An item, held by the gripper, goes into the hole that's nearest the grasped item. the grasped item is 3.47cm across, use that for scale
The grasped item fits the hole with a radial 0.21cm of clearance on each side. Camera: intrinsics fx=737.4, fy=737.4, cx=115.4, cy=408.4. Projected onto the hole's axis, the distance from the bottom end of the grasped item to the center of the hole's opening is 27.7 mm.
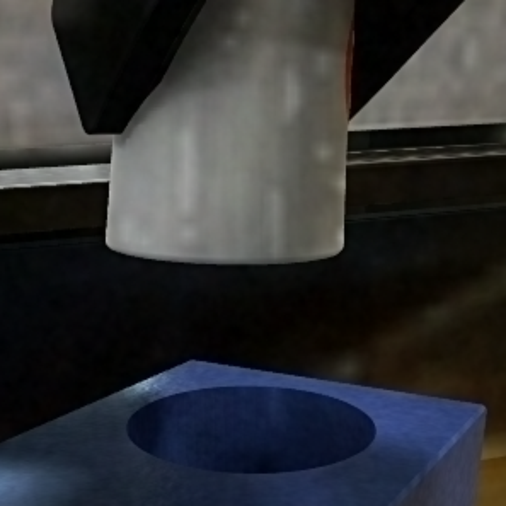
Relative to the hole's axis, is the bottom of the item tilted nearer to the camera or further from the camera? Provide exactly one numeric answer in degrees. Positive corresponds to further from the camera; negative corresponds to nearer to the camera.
0.2
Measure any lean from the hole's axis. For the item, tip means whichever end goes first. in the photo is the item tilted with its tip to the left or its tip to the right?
left
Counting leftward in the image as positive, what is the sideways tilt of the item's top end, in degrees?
-3.3°
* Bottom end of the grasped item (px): [221, 247]
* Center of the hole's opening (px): [247, 423]
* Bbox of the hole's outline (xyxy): [126, 385, 375, 473]
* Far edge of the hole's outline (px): [245, 385]
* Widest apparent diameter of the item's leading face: 236 px
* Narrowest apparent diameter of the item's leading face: 32 px
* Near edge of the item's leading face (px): [219, 265]
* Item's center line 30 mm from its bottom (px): [233, 22]
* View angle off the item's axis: 82.4°
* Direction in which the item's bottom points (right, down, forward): [0.00, 0.94, 0.34]
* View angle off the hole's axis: 69.4°
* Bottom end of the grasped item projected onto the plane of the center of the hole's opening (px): [222, 420]
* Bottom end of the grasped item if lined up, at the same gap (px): [248, 247]
